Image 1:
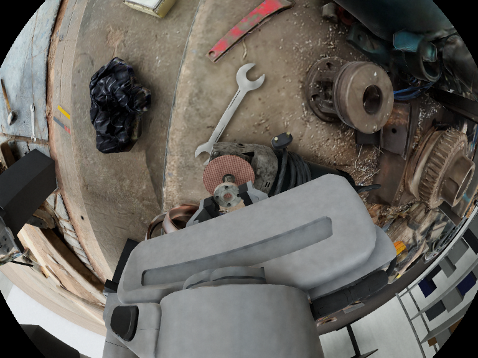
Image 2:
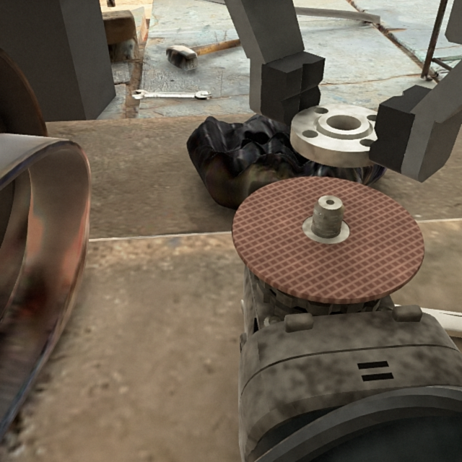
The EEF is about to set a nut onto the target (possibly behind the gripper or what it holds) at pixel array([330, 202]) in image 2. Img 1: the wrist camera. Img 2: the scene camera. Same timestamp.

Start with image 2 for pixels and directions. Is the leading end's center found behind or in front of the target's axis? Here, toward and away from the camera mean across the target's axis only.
behind
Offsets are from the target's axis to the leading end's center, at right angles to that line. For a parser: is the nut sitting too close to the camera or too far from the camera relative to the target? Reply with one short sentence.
It is too far from the camera.
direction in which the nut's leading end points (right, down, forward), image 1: [-0.08, -0.53, 0.85]
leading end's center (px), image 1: (227, 193)
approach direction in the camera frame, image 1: [-0.08, -0.52, 0.85]
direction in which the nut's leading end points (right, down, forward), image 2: [0.01, 0.77, 0.64]
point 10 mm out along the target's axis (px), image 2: (334, 176)
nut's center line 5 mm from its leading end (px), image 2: (343, 125)
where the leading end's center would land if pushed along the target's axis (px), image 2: (331, 197)
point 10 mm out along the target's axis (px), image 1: (229, 189)
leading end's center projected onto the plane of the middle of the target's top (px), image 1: (227, 183)
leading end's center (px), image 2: (340, 141)
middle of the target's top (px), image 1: (229, 184)
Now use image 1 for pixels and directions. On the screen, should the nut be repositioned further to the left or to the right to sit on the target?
It should be repositioned further to the right.
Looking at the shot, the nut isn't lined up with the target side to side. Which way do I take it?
Right
